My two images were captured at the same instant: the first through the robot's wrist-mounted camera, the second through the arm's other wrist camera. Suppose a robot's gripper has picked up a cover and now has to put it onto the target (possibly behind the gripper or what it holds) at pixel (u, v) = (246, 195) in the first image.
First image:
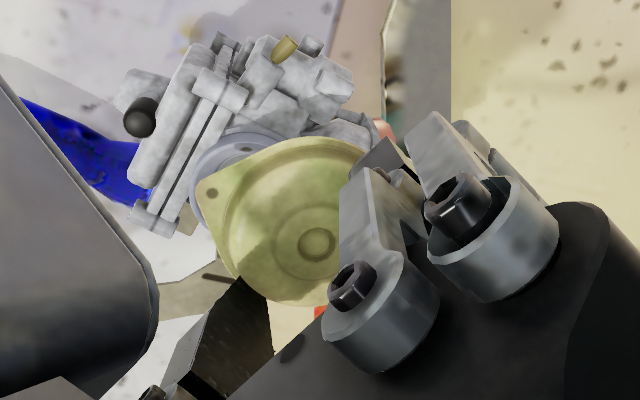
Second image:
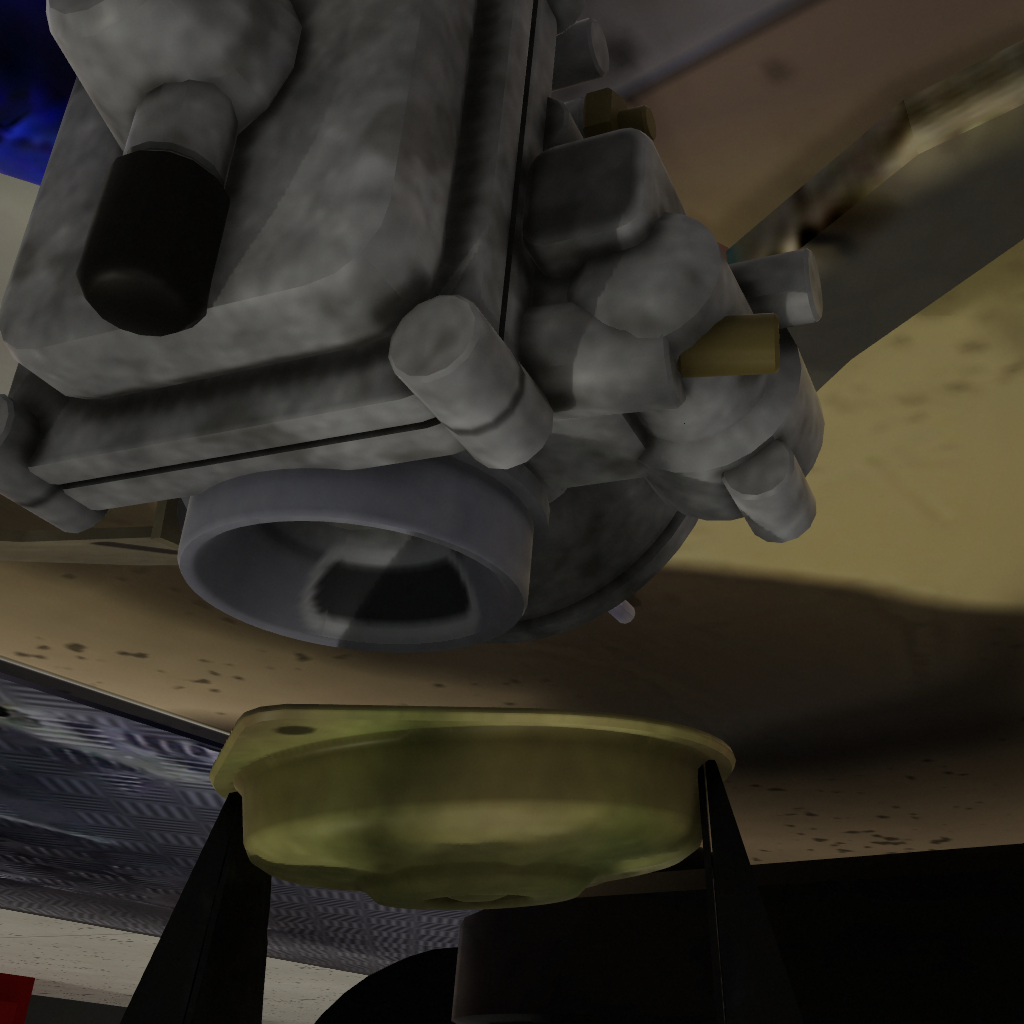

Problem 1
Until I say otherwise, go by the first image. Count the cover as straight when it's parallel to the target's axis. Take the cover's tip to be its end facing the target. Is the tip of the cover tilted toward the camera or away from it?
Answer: away
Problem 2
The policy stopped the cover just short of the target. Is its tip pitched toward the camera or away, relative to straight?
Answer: Its tip is pitched away from the camera.
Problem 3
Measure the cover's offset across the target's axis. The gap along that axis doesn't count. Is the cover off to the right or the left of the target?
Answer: It's off to the right.
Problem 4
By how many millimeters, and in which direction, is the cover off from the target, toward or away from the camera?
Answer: 2.5 mm away from the camera
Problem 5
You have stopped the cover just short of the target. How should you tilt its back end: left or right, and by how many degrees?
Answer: Left, 7°
